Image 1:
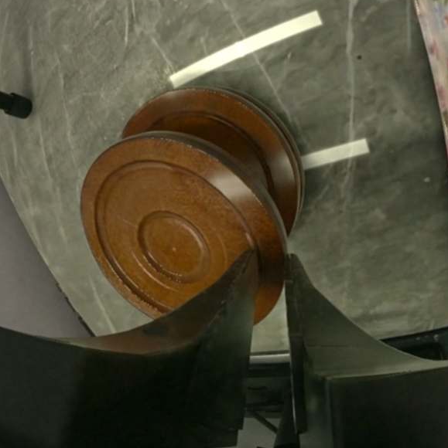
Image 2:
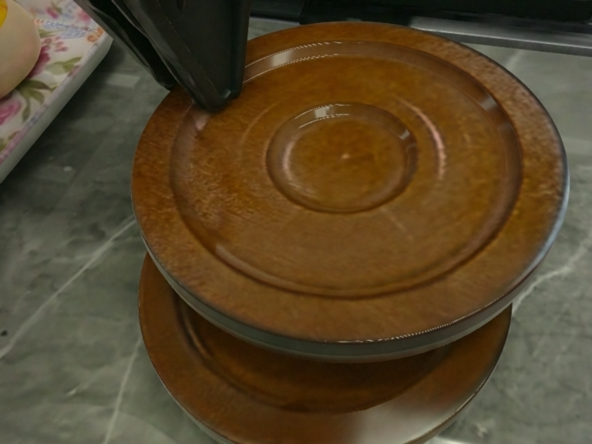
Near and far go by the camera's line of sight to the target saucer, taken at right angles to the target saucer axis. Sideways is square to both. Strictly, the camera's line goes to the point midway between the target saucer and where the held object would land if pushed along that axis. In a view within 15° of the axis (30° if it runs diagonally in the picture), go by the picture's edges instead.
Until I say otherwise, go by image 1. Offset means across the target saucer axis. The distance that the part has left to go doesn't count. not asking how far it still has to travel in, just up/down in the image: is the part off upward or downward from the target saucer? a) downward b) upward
a
